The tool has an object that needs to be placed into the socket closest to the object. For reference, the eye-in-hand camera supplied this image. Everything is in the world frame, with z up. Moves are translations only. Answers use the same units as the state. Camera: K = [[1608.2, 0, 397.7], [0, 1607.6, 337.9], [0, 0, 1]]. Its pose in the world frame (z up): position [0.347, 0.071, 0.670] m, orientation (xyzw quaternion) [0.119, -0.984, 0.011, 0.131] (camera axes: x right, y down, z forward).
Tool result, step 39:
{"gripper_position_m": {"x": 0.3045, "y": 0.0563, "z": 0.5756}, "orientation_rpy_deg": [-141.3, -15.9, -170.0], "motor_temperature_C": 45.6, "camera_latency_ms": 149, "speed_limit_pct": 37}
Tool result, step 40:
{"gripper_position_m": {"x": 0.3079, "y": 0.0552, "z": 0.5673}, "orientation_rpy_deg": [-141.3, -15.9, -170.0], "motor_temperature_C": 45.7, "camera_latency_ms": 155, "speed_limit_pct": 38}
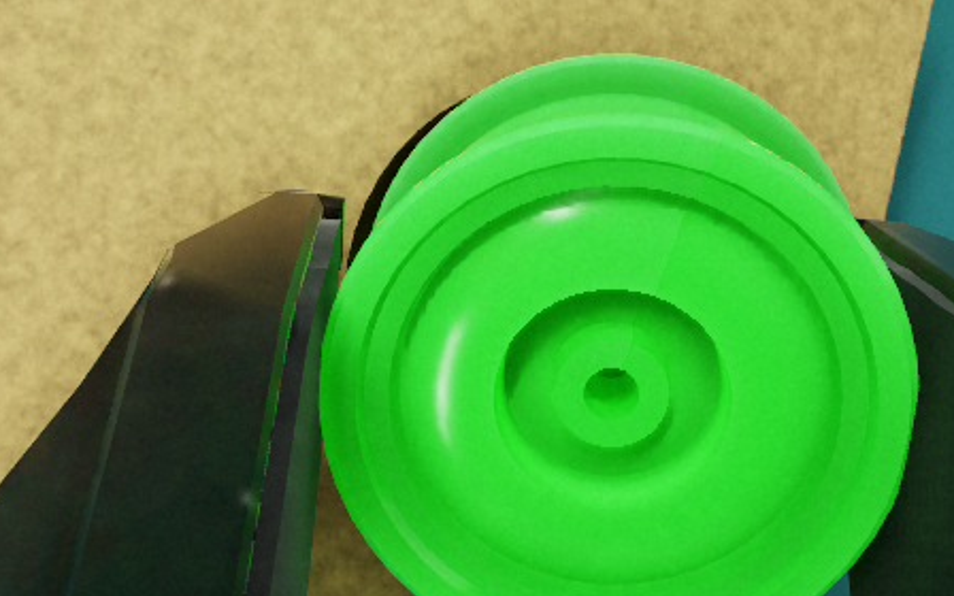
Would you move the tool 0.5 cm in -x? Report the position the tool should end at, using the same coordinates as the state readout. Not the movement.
{"x": 0.3029, "y": 0.0552, "z": 0.5673}
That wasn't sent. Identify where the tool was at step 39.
{"x": 0.3045, "y": 0.0563, "z": 0.5756}
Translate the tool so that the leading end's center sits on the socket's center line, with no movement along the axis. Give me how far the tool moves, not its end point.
{"x": -0.0016, "y": -0.0003, "z": 0.0000}
